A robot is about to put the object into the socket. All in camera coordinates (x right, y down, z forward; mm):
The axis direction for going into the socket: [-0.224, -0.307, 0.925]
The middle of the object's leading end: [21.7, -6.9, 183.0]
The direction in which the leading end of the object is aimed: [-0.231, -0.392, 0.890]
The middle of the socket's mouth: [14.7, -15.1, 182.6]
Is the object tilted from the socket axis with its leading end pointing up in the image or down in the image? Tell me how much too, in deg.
Up, 5°
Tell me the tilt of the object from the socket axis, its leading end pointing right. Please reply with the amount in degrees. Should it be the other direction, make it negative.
0
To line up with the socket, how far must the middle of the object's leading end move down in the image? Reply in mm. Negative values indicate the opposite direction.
-7.9
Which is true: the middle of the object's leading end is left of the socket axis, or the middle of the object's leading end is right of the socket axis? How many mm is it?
Right, 6.3 mm
